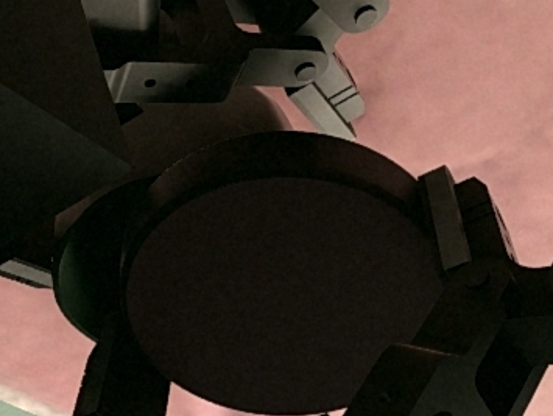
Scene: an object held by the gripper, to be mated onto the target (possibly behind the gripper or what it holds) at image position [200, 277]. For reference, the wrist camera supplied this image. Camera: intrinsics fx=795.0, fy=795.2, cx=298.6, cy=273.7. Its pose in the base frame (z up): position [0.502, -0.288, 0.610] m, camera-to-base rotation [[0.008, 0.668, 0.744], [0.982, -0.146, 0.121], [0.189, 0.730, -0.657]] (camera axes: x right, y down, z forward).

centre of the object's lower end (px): (287, 275)
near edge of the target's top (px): (172, 168)
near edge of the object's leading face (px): (271, 130)
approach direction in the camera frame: [-0.19, -0.73, 0.66]
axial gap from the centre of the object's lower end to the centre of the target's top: 11 mm
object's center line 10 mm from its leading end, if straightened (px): (294, 304)
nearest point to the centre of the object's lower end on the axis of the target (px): (204, 308)
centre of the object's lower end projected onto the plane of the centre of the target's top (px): (279, 244)
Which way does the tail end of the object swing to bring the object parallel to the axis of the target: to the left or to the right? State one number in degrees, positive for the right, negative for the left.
10
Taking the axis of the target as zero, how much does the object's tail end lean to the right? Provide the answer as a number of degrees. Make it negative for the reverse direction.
-10
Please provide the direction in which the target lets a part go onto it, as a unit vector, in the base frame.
[0.00, 0.00, -1.00]
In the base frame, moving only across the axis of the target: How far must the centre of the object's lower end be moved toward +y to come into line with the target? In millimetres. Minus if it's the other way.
-22
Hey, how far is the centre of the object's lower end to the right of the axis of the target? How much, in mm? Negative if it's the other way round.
22
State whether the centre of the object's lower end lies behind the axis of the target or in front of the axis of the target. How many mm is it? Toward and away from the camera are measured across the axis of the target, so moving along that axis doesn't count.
in front, 7 mm
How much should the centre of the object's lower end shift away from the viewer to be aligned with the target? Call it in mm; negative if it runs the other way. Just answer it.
7
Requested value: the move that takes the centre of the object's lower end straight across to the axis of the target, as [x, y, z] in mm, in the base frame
[8.1, -21.8, 0.0]
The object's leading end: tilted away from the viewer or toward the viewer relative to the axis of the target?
away
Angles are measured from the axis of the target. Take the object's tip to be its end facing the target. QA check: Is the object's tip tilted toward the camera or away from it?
The tip is tilted 9° away from the camera.
